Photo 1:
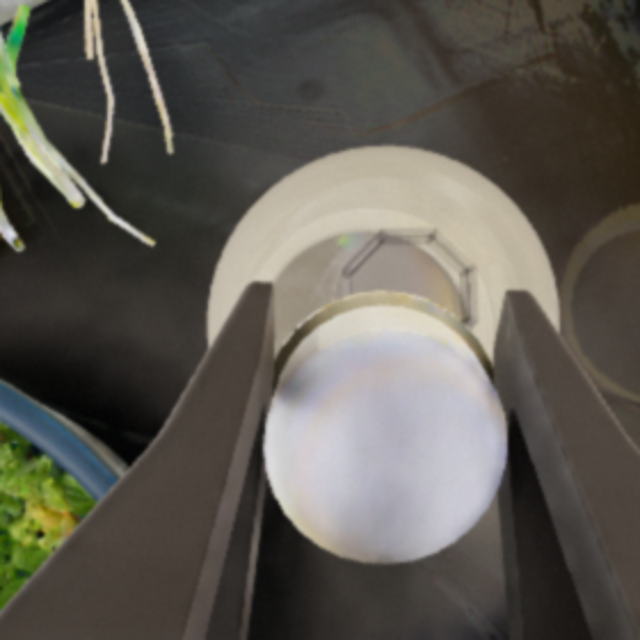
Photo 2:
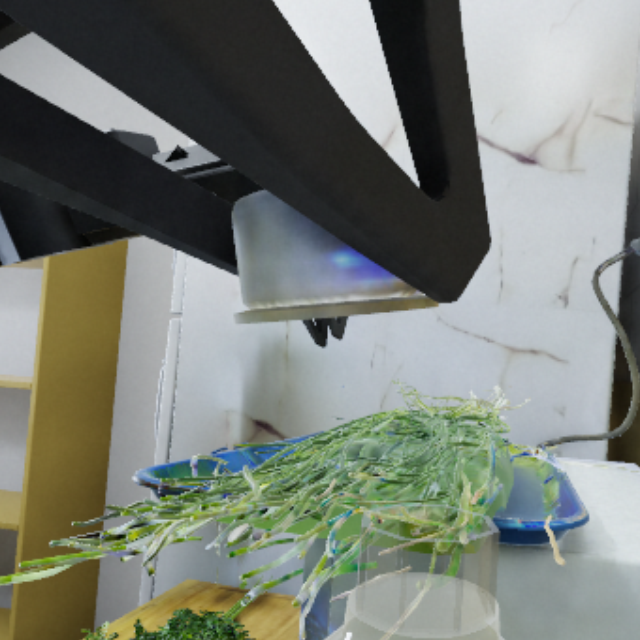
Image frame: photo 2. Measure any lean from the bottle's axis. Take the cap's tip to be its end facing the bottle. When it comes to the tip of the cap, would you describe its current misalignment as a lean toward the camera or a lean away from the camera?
Away
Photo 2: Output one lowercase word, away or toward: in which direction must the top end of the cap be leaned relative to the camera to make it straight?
away
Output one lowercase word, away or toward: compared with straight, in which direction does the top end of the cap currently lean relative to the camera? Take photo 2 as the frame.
toward
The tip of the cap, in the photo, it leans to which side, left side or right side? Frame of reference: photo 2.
right
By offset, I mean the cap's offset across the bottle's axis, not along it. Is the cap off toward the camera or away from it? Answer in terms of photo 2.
toward
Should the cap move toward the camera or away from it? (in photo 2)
away
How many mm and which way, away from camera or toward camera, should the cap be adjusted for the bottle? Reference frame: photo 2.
7.7 mm away from the camera.
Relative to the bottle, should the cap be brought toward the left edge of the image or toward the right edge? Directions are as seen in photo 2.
It should be brought toward the right edge.
